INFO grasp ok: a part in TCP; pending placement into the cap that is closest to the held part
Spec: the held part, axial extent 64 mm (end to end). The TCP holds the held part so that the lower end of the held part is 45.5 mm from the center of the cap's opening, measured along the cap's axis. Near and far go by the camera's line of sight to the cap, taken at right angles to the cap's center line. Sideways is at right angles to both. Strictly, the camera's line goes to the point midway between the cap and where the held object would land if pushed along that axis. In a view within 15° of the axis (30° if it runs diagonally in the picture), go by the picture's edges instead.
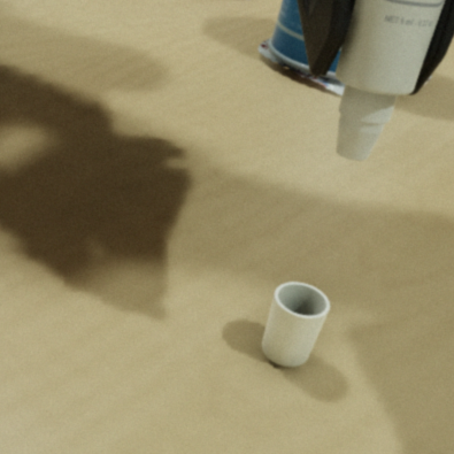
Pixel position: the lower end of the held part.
[351, 156]
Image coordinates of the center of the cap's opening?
[302, 299]
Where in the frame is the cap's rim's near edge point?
[297, 313]
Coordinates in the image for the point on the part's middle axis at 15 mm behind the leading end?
[372, 86]
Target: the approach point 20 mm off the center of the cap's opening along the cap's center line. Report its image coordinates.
[322, 237]
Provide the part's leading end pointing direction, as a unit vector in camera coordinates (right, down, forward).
[-0.12, 0.82, 0.55]
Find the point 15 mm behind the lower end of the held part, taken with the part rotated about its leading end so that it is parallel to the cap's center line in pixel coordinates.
[373, 88]
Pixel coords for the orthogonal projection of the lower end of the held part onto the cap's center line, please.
[353, 143]
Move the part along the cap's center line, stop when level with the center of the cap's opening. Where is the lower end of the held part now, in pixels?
[298, 315]
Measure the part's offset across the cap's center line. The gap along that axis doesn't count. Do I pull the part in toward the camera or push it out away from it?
Push it out away from the camera, 7.0 mm.
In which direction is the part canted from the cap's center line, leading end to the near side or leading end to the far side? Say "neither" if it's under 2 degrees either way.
Near side
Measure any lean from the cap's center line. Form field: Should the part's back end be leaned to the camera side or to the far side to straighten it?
The back end should be leaned 5° to the camera side.
